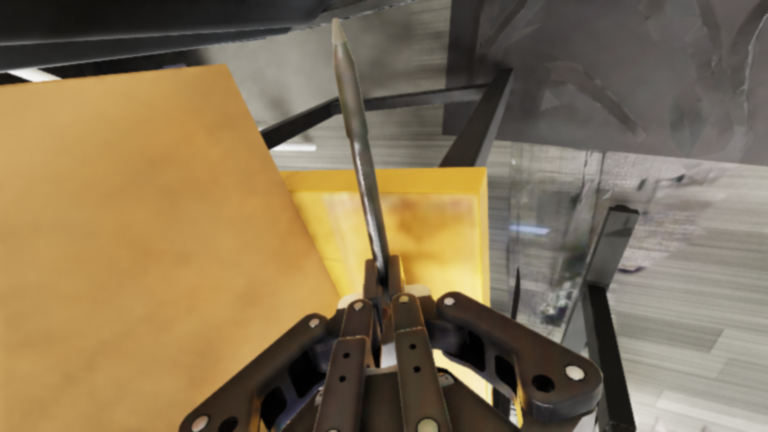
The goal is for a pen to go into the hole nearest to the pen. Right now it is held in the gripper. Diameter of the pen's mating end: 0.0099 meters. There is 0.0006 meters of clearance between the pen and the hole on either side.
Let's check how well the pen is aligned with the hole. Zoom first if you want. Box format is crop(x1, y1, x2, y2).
crop(360, 250, 460, 350)
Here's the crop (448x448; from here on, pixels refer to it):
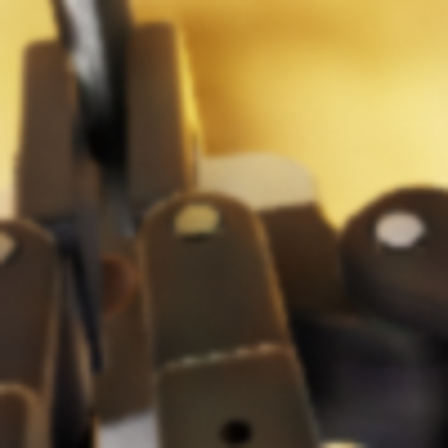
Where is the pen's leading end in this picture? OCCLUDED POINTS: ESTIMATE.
[134, 223]
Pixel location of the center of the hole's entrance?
[94, 289]
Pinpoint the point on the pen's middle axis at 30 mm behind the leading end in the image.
[94, 17]
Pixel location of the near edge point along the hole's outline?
[104, 316]
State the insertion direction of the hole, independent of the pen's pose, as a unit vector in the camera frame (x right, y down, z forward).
[0.31, 0.86, 0.41]
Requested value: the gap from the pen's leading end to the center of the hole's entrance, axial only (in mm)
11 mm
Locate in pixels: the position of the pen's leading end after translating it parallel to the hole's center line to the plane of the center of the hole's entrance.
[160, 287]
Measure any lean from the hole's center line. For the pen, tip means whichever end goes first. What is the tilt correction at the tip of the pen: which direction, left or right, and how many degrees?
Right, 9°
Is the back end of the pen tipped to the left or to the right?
right
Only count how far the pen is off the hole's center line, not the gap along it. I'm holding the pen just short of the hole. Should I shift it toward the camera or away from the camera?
I should shift it away from the camera.
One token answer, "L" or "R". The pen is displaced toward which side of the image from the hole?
R
